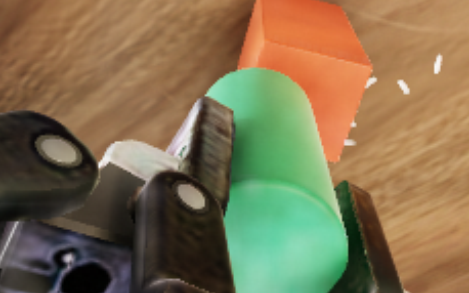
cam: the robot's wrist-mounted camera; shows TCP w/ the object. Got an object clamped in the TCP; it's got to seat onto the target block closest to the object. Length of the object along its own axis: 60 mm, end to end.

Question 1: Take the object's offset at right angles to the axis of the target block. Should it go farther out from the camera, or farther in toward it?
Farther in toward the camera, 1.0 mm.
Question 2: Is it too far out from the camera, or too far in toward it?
Too far out from the camera, 1.0 mm.
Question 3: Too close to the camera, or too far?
Too far.
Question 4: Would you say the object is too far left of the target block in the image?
Yes
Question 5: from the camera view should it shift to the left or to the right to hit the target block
to the right
